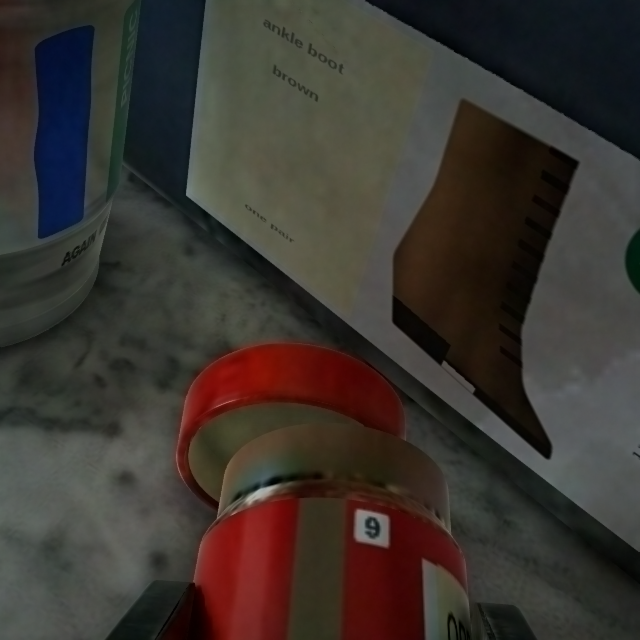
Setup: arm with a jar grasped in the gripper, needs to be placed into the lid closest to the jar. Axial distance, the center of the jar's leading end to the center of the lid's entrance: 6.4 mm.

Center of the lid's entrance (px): (290, 472)
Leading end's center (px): (335, 493)
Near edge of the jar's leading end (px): (342, 422)
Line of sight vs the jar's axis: 56.7°
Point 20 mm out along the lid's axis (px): (281, 569)
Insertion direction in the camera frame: [0.05, -0.69, 0.72]
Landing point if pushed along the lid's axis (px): (336, 464)
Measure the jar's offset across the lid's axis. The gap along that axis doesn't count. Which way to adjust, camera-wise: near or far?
Far.
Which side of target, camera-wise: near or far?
Near.
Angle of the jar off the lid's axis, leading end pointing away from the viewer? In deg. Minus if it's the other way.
-0.5
